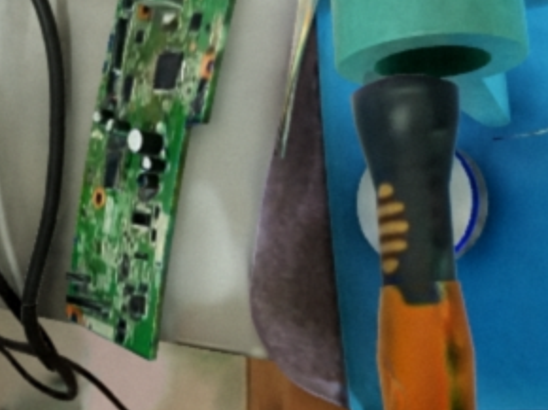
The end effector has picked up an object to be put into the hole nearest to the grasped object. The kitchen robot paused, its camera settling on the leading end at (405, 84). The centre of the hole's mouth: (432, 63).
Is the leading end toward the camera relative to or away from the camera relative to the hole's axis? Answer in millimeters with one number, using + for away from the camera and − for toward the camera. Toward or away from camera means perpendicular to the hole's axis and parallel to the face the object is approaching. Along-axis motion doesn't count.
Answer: -5

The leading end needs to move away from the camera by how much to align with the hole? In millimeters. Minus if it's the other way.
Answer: +5

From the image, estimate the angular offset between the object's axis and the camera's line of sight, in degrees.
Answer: 71

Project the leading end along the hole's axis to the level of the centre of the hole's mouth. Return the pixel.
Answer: (402, 57)

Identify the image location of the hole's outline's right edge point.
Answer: (492, 58)

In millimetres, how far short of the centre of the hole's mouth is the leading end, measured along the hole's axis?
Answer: 5 mm

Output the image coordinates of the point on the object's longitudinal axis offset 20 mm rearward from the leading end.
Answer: (413, 201)

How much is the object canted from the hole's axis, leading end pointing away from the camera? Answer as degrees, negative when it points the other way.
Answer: +5

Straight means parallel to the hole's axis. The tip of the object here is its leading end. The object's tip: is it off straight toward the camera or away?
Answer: Away, by 5°.

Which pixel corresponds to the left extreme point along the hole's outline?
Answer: (373, 69)
